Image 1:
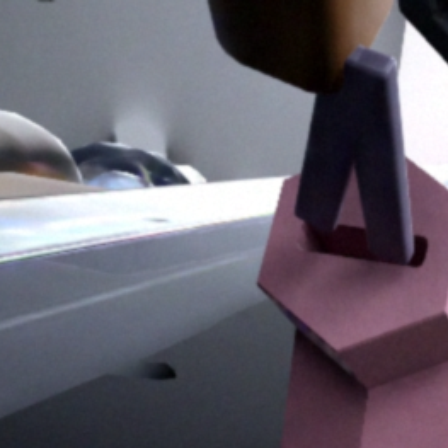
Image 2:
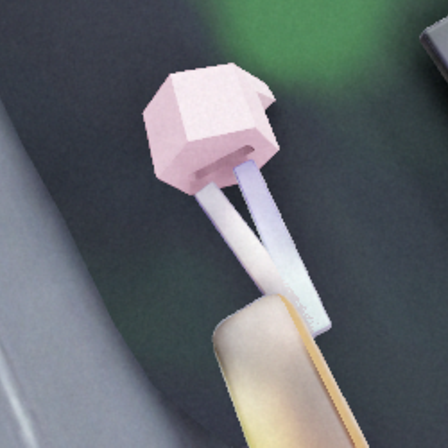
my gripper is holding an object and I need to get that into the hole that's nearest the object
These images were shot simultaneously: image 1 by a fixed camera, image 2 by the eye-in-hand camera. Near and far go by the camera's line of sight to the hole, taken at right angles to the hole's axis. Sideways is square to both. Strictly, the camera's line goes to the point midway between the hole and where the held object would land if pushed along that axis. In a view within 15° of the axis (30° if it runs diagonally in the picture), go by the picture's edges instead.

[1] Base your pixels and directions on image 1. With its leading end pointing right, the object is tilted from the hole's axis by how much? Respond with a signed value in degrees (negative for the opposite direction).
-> -12.0
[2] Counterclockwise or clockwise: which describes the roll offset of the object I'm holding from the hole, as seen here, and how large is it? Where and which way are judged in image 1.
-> Clockwise, 11.3°.
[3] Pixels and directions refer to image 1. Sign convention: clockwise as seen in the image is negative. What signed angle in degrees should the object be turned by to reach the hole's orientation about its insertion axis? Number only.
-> 11.3
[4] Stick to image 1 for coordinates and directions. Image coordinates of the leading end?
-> (354, 237)
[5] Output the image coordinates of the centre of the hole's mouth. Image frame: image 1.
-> (361, 243)
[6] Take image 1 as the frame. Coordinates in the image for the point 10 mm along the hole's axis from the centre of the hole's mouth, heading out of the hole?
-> (344, 214)
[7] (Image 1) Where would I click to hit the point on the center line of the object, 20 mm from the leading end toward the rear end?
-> (349, 160)
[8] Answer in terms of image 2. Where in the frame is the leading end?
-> (223, 175)
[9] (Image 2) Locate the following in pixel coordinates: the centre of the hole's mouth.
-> (220, 163)
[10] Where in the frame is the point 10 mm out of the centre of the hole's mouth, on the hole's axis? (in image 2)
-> (231, 199)
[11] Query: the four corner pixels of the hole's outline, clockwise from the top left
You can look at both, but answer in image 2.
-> (184, 177), (248, 143), (256, 150), (193, 182)
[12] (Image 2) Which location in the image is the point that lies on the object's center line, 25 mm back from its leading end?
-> (266, 262)
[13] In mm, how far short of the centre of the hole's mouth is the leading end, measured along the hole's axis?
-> 3.3 mm
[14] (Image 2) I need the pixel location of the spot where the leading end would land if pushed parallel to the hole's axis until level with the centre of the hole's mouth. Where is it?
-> (220, 164)
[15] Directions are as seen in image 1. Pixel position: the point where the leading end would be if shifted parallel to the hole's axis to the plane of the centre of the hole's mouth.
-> (360, 246)
